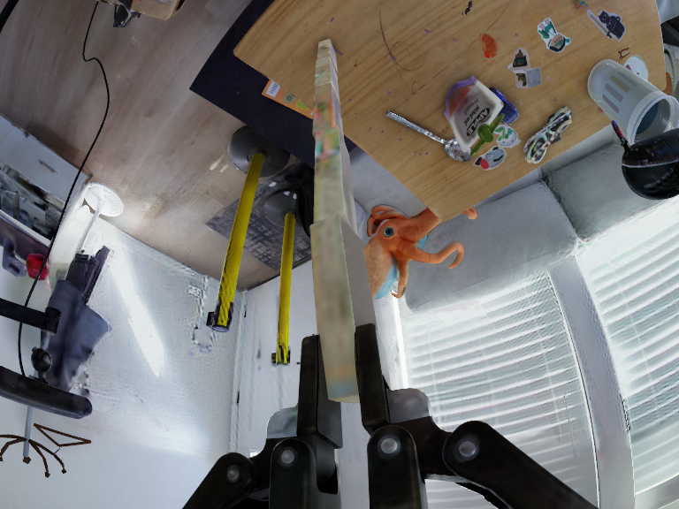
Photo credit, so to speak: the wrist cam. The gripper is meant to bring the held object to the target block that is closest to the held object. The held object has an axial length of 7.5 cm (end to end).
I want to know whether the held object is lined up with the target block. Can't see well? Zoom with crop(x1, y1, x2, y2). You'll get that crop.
crop(140, 160, 470, 490)
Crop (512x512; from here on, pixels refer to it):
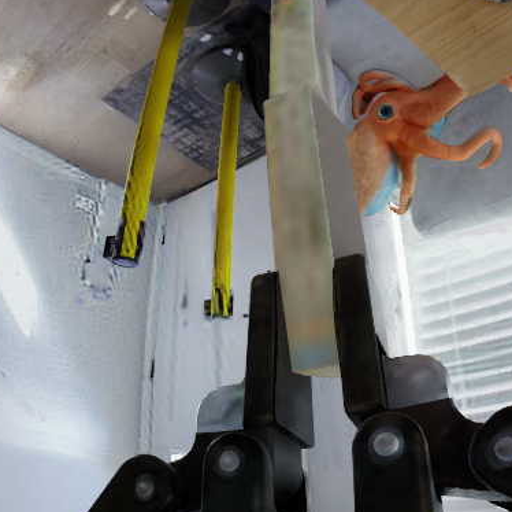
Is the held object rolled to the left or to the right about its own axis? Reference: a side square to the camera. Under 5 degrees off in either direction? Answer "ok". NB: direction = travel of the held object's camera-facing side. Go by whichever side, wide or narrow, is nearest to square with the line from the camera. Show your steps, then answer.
Across its leading end, its midline runs from (284, 122) to (327, 104)
Square to the camera, that would run from (280, 116) to (330, 110)
So it's rolled about 24° to the left
=> Left
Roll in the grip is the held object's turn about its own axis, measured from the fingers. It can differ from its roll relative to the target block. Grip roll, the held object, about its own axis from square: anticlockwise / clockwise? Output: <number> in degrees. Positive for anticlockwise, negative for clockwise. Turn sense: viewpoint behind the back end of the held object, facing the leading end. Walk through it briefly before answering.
Across its leading end, its midline runs from (284, 122) to (327, 104)
Square in the fingers, that would run from (282, 120) to (329, 107)
So it's rolled about 11° anticlockwise
=> 11
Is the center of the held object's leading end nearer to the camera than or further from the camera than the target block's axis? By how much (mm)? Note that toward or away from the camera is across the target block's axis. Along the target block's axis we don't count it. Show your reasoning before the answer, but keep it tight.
Leading end at (305, 113), target block at (305, 115)
Gap along the axis ≈ 0.9 mm
Pushed straight on, it lands at (305, 111)
Its miss has a component of 4.3 px nearer to the camera
Scale that way ≈ 2.05 px/mm
Offset = 4.3 / 2.05 = 2.1 mm
=> Nearer, 2.1 mm
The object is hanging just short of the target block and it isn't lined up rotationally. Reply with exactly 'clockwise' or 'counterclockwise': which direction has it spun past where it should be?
counterclockwise
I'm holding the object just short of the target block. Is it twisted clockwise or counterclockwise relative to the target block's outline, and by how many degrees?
Counterclockwise, 10 degrees.
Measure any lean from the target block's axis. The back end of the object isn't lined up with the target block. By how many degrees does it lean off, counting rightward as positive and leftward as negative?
+3°
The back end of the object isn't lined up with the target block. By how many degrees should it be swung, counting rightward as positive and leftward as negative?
-3°
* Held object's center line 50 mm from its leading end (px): (324, 272)
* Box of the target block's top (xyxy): [267, 84, 340, 143]
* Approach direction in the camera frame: [-0.04, -0.82, 0.57]
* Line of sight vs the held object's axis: 51 degrees
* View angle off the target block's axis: 51 degrees
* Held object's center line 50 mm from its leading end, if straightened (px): (313, 273)
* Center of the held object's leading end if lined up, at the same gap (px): (306, 118)
